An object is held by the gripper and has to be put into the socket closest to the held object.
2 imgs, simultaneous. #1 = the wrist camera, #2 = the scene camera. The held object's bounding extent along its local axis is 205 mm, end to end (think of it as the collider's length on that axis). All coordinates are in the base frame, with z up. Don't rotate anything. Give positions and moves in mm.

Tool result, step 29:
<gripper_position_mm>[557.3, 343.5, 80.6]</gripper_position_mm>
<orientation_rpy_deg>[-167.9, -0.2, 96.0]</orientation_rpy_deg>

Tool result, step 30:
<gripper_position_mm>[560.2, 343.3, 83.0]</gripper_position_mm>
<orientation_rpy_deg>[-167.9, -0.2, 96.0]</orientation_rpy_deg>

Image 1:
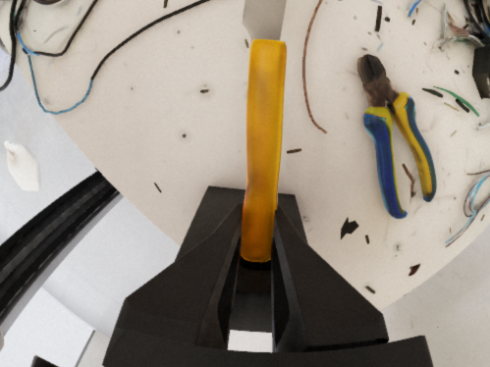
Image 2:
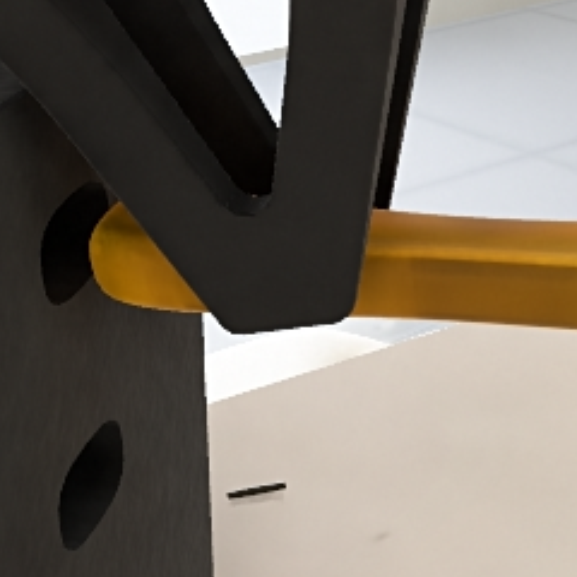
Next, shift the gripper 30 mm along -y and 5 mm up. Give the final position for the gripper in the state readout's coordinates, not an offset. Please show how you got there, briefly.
Now at [560.2, 343.3, 83.0]
Move by [0.0, -30.0, 5.0]
x: 560.2 + 0.0 = 560.2
y: 343.3 - 30.0 = 313.3
z: 83.0 + 5.0 = 88.0
So: [560.2, 313.3, 88.0]
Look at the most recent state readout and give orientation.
[-167.9, -0.2, 96.0]
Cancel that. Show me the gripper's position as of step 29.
[557.3, 343.5, 80.6]
